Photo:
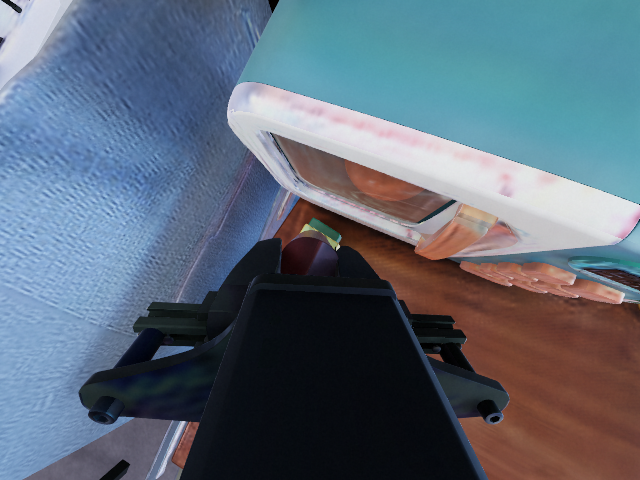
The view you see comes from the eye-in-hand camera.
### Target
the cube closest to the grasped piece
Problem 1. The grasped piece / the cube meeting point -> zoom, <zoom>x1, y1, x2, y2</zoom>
<zoom>220, 150, 360, 290</zoom>
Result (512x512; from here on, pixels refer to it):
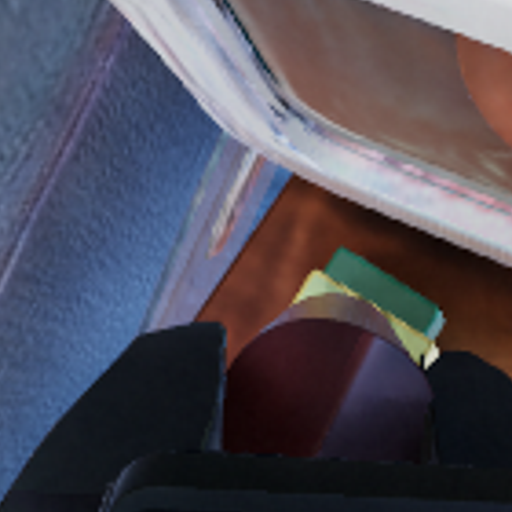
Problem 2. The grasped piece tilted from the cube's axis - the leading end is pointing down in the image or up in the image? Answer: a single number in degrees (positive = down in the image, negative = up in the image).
-10
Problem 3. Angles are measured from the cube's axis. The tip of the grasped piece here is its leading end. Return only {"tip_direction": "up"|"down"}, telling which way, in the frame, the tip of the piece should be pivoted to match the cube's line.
{"tip_direction": "down"}
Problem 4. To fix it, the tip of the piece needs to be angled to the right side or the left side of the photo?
It needs to be angled to the right side.
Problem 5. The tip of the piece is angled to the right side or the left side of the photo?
It is angled to the left side.
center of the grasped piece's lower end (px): (332, 361)
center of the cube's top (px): (336, 364)
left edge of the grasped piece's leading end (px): (263, 363)
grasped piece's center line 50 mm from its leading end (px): (326, 404)
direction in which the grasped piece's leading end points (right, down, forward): [-0.02, -0.08, 1.00]
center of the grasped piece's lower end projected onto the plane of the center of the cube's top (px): (336, 363)
